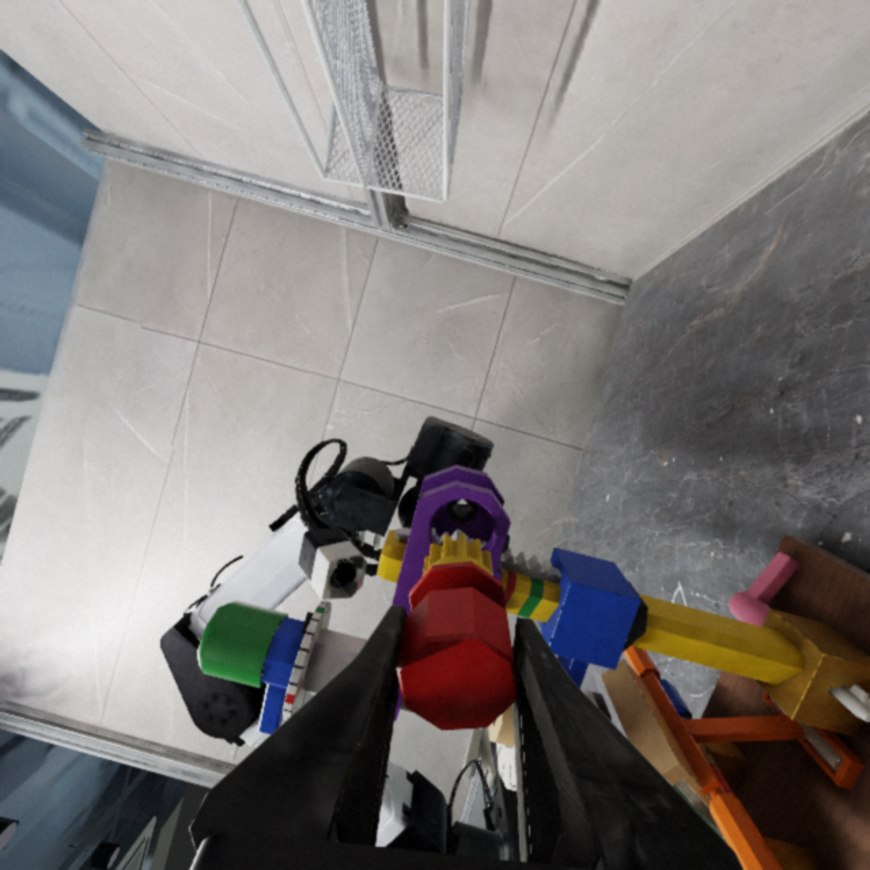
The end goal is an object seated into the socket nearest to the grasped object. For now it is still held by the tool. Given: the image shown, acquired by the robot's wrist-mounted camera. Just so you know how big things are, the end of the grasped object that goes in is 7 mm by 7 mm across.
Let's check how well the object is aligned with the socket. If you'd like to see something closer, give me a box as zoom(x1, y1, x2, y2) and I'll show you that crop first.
zoom(370, 440, 510, 580)
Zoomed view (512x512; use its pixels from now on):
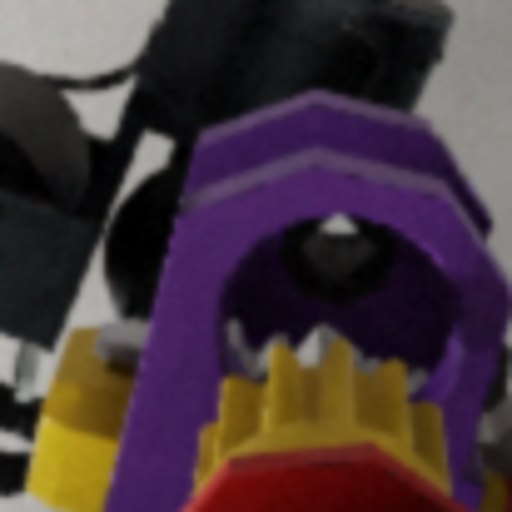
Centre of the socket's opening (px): (337, 250)
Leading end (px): (324, 345)
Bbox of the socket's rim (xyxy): [297, 211, 378, 289]
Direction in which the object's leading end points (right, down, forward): [0.05, -0.28, 0.96]
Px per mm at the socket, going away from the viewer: 7.1
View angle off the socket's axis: 20 degrees
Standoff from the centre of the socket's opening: 22.0 mm
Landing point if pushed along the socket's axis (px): (324, 280)
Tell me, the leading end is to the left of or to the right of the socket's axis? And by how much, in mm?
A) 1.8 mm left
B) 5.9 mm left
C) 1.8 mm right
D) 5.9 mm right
A
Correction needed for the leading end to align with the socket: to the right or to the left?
Right
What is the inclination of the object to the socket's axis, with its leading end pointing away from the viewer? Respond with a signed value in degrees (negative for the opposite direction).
-6
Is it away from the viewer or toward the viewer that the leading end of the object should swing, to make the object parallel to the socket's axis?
Away
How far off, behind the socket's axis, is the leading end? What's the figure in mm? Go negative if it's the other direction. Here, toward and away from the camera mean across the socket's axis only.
+4.3
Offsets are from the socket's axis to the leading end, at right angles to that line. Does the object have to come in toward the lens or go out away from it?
in
